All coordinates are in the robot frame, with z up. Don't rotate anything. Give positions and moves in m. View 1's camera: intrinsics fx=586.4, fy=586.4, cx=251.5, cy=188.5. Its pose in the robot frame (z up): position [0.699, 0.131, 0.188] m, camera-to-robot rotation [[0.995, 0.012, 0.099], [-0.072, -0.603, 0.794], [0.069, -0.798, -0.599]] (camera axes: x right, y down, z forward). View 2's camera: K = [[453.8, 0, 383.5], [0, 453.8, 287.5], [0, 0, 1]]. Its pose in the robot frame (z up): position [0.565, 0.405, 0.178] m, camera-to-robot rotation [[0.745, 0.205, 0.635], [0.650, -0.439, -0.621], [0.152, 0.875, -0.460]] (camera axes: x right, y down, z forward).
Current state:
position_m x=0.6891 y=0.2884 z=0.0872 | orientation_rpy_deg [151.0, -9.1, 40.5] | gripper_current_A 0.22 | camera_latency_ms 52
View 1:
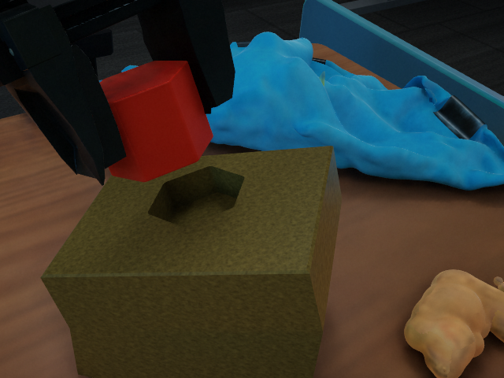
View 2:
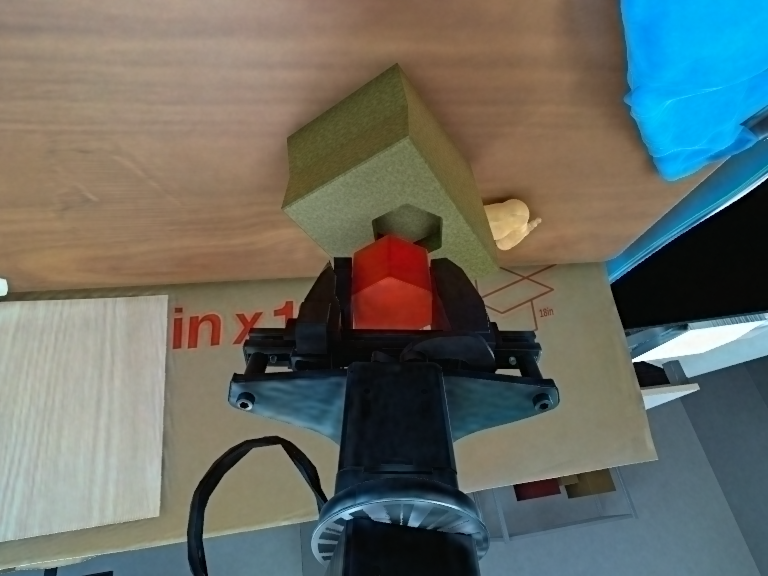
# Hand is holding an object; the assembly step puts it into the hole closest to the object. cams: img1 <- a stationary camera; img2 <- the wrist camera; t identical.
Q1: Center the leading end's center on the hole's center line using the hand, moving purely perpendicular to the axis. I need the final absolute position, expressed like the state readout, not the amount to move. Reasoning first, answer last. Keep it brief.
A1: Now at x=0.6891 y=0.2884 z=0.0872
Move by x=0.0051 y=0.0050 z=0.0012
x: 0.6891 + 0.0051 = 0.6942
y: 0.2884 + 0.0050 = 0.2934
z: 0.0872 + 0.0012 = 0.0884
=> x=0.6942 y=0.2934 z=0.0884
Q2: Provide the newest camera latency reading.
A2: 52 ms
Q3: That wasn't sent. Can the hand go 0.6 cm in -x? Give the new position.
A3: x=0.6831 y=0.2884 z=0.0872
